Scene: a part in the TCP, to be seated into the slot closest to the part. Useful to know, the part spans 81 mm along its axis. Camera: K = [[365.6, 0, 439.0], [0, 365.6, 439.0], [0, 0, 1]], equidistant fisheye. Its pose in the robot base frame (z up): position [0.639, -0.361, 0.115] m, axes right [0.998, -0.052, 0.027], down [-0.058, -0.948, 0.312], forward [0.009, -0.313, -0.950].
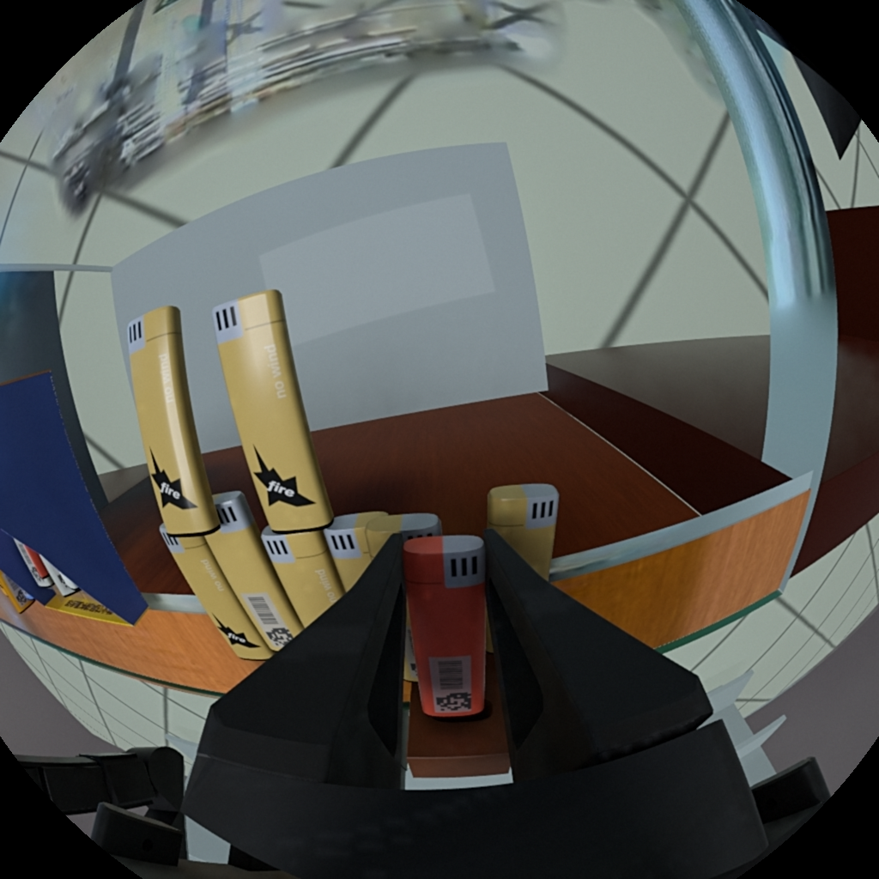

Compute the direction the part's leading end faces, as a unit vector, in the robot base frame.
[0.00, -0.99, 0.11]
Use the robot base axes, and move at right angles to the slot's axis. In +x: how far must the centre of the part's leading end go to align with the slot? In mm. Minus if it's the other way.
3
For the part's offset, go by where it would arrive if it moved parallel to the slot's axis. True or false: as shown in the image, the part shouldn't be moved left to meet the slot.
True
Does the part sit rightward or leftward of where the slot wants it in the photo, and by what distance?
Leftward, 3 mm
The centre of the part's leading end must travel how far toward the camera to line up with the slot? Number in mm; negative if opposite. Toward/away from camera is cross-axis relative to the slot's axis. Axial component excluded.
0
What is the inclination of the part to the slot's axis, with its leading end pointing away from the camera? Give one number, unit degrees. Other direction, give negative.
-6
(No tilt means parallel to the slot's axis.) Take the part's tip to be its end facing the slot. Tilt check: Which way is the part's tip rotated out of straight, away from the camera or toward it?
The tip is rotated 6° toward the camera.
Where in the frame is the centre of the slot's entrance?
x=461, y=710
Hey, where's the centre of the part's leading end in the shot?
x=453, y=708
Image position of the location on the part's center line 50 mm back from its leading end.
x=447, y=622
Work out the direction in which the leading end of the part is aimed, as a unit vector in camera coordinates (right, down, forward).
[0.06, 0.98, 0.21]
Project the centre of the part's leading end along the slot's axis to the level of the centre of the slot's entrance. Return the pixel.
x=453, y=711
